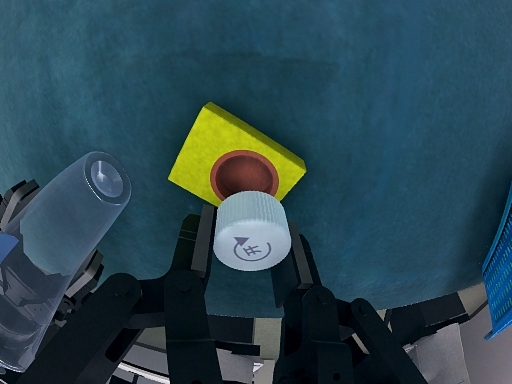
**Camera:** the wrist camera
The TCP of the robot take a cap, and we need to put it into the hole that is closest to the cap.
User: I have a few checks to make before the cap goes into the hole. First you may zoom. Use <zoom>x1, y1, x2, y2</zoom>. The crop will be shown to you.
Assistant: <zoom>200, 120, 350, 270</zoom>
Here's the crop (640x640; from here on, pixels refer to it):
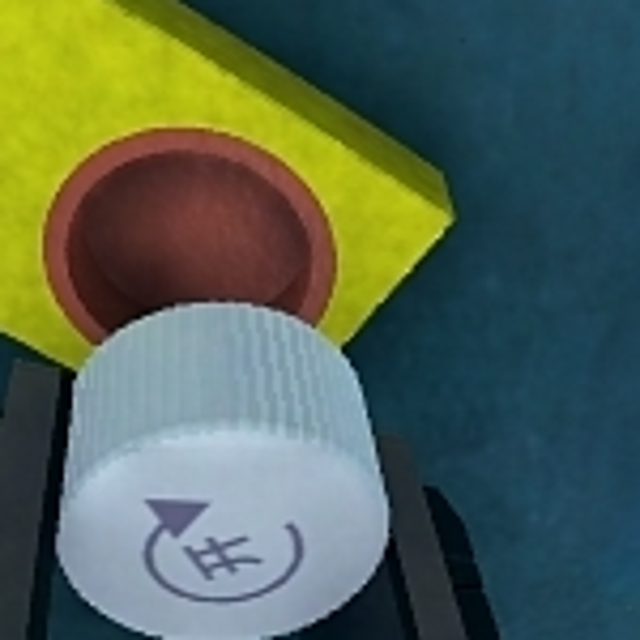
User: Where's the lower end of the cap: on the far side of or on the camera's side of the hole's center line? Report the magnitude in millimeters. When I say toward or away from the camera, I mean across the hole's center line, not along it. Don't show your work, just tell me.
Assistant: Far side, 0.6 mm
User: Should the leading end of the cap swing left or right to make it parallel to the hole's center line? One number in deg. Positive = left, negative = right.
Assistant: -8
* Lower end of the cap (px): [215, 422]
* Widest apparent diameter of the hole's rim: 248 px
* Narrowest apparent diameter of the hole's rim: 211 px
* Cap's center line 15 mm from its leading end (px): [222, 527]
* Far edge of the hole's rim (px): [171, 362]
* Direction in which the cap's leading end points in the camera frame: [-0.06, -0.57, 0.82]
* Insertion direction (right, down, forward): [0.07, -0.55, 0.83]
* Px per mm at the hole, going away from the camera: 6.5
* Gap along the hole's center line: 29.3 mm
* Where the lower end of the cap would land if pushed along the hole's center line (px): [234, 277]
